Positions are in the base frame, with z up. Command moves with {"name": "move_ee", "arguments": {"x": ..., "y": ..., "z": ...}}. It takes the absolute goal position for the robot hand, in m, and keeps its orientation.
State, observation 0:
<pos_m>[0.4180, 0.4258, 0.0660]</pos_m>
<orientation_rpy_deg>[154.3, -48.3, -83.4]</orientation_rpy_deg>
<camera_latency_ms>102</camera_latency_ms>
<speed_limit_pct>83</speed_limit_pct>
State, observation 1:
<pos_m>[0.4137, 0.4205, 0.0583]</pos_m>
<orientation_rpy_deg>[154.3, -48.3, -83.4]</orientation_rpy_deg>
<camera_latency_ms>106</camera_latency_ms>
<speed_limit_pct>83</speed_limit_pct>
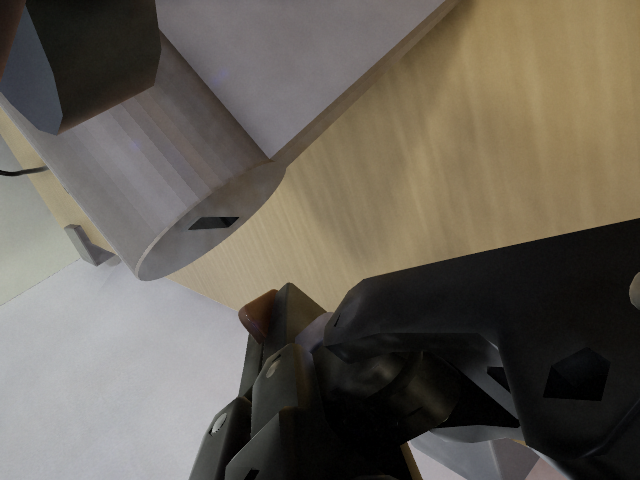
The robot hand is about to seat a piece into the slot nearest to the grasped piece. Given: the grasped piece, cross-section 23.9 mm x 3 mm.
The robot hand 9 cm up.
{"name": "move_ee", "arguments": {"x": 0.4137, "y": 0.4205, "z": 0.1483}}

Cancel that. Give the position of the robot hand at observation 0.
[0.4180, 0.4258, 0.0660]
